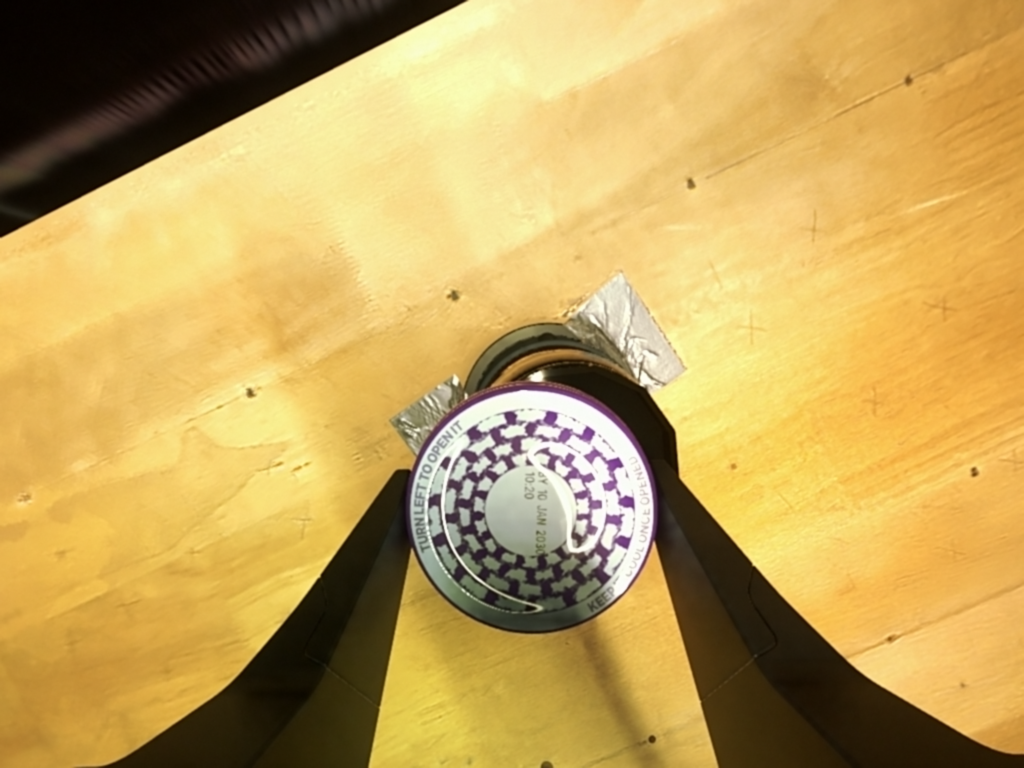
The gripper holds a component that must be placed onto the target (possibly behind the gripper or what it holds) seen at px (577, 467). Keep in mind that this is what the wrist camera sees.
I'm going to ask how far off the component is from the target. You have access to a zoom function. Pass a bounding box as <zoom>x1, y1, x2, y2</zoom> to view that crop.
<zoom>170, 140, 750, 720</zoom>
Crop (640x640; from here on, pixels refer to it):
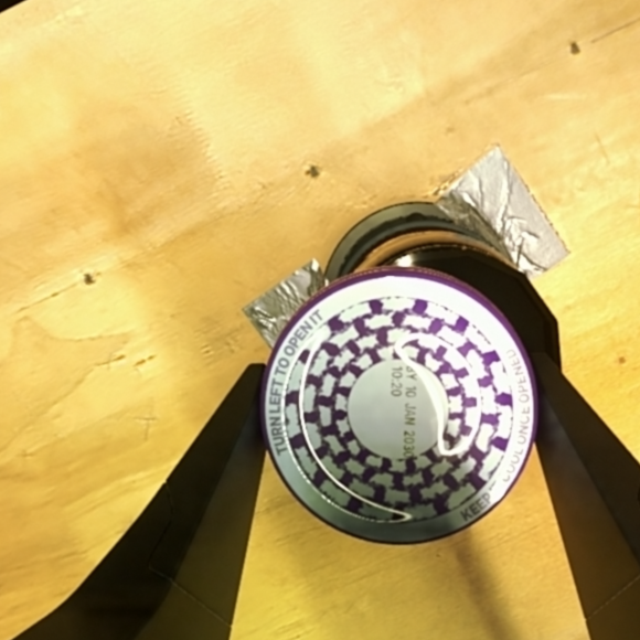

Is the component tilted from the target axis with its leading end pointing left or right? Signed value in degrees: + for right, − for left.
0

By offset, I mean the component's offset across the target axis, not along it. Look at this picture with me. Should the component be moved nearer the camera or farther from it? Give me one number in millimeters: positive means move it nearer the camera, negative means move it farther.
+3.8 mm

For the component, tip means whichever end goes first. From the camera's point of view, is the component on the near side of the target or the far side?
The far side.

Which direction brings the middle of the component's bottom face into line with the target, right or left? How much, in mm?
Right, 15.8 mm
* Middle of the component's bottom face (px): (397, 400)
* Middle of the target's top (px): (450, 360)
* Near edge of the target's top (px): (419, 250)
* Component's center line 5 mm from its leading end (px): (397, 407)
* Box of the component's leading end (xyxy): [263, 265, 533, 532]
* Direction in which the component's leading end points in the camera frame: [0.03, -0.03, 1.00]
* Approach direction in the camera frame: [0.02, -0.06, 1.00]
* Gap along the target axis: 8.4 mm
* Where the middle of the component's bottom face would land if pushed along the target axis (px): (396, 389)
